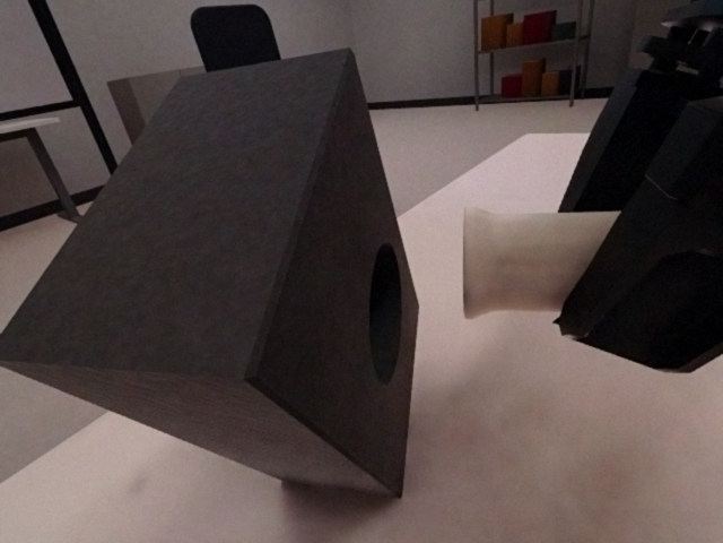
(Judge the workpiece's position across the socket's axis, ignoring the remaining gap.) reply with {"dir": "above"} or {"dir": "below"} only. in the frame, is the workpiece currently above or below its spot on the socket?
{"dir": "above"}
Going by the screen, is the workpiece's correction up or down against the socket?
The correction is down on the screen.
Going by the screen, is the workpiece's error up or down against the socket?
The error is up on the screen.
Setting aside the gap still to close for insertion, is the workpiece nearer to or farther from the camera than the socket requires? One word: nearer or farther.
farther
